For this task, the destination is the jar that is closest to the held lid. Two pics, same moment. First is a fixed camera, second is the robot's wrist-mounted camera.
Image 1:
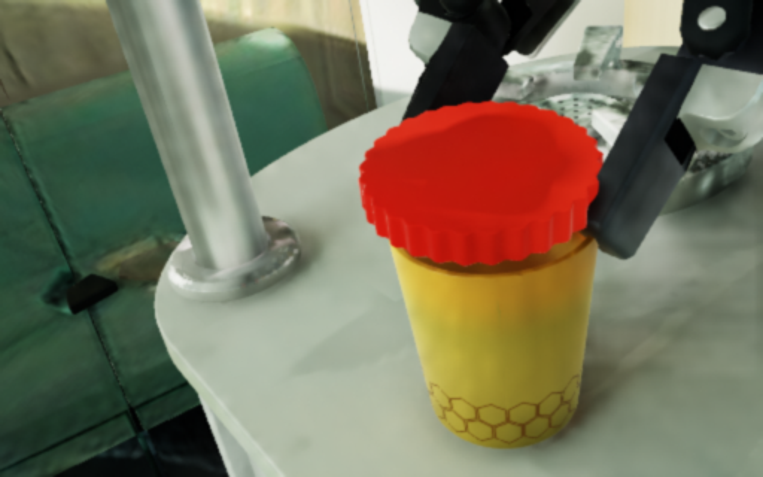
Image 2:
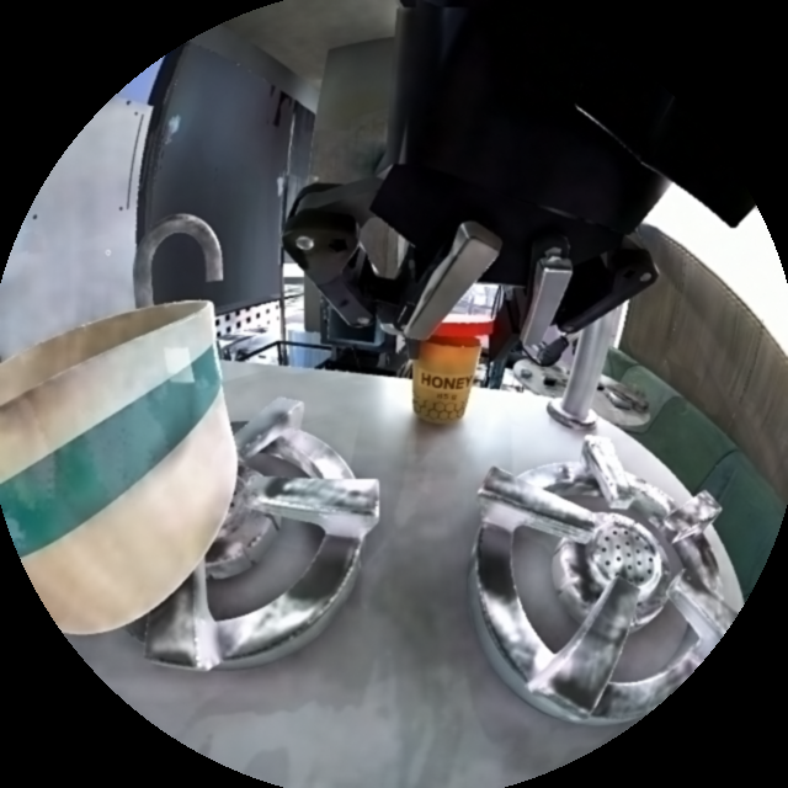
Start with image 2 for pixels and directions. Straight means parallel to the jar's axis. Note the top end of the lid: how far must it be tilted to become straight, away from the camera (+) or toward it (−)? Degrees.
-3°
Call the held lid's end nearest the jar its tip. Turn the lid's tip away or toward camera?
away
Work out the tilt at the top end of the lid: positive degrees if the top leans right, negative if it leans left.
-6°
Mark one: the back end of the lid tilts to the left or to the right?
left
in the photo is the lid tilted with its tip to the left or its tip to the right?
right
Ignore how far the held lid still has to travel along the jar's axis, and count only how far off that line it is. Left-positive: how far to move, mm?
3 mm
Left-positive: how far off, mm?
-3 mm
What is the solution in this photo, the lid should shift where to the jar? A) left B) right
A
